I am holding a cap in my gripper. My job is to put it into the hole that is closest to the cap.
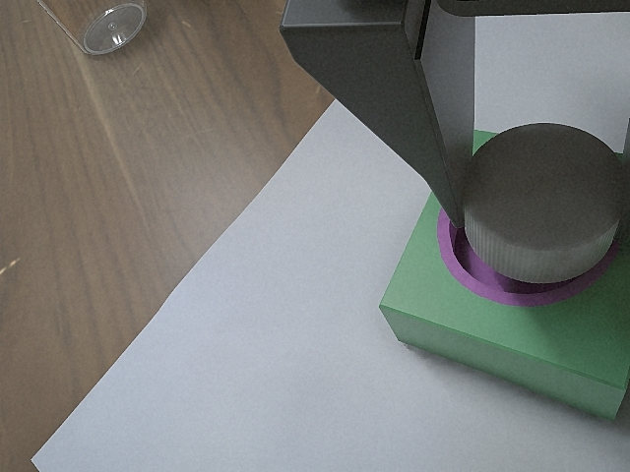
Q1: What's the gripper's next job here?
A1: Swing the cap's top 5° to the left, pivoting on its bottom. Move the cap 4 mm to the left. Then slide it straight in.

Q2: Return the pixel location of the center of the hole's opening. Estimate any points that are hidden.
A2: (525, 224)

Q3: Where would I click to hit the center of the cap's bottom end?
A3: (539, 222)

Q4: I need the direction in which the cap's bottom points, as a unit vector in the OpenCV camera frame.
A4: [0.25, 0.49, 0.84]

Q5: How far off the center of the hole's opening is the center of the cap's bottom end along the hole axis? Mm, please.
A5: 2 mm

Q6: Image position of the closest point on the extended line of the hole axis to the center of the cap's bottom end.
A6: (525, 221)

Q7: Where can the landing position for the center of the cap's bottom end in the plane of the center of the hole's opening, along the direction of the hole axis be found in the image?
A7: (539, 226)

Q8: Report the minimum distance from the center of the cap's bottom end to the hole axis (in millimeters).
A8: 4 mm
